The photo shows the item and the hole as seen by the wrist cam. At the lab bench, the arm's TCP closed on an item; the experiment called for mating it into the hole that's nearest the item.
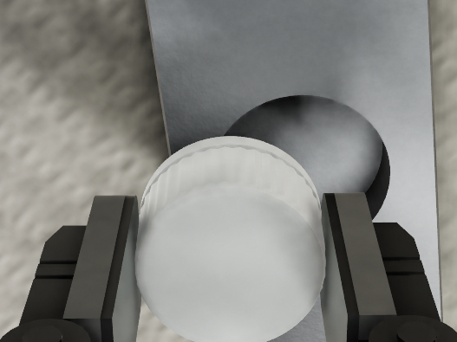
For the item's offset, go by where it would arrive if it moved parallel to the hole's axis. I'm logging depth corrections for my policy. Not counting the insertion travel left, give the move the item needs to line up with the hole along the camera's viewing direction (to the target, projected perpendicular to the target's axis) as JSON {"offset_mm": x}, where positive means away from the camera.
{"offset_mm": -2.6}

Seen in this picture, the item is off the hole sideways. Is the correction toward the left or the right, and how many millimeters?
Toward the right, 13.0 mm

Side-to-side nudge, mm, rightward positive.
13.0 mm
